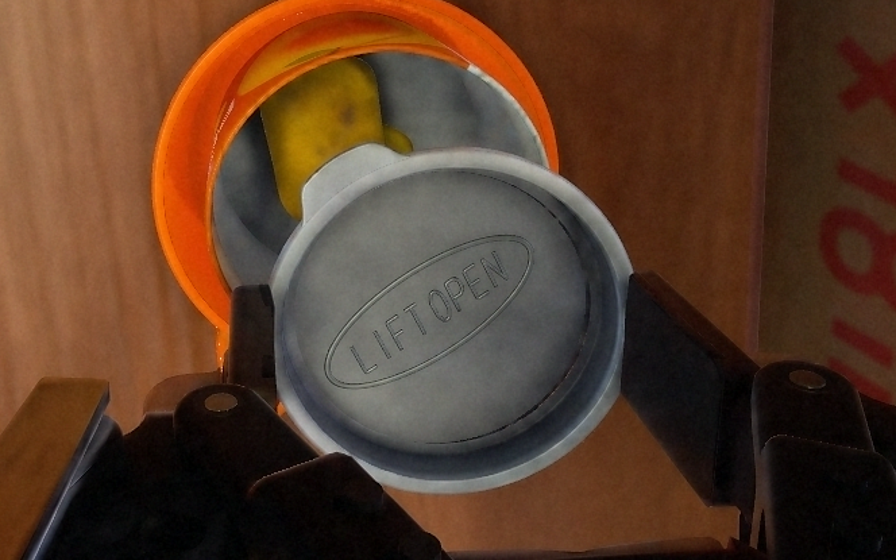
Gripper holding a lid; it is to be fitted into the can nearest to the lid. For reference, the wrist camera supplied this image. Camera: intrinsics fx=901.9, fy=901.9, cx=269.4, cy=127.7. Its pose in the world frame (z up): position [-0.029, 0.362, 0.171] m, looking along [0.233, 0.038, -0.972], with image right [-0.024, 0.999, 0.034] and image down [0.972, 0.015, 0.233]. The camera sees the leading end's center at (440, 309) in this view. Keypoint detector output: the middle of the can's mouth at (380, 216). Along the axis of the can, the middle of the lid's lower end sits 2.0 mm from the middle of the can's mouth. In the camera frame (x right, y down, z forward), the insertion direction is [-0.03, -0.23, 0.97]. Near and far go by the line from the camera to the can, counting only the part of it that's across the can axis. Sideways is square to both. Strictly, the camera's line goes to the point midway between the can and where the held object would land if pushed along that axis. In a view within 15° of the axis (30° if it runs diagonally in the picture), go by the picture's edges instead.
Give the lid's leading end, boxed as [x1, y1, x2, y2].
[278, 152, 601, 452]

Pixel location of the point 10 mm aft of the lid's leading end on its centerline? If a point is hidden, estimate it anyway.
(451, 333)

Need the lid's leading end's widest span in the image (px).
326

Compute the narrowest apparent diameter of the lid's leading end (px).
296

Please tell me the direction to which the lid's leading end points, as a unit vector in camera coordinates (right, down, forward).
[-0.02, -0.23, 0.97]

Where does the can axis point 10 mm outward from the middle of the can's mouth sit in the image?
(389, 236)

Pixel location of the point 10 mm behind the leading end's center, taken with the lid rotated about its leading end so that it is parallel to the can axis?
(452, 333)

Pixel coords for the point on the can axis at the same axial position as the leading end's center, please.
(382, 220)

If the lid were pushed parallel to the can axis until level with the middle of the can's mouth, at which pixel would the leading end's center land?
(438, 304)

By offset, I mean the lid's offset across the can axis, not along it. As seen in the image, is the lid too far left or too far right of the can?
Too far right

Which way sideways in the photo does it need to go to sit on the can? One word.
left

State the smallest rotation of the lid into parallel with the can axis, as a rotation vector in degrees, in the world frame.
[-1, 0, 0]

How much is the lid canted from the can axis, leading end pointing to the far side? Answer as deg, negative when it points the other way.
+1

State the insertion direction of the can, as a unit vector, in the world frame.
[0.00, 0.00, -1.00]

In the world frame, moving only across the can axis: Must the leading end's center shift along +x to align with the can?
no

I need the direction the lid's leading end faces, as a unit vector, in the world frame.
[0.00, 0.02, -1.00]

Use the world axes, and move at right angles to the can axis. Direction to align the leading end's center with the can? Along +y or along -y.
-y

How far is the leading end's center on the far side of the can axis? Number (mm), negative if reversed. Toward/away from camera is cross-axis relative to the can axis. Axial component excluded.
+20.8

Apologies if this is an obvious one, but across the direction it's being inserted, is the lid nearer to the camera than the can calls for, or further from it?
further
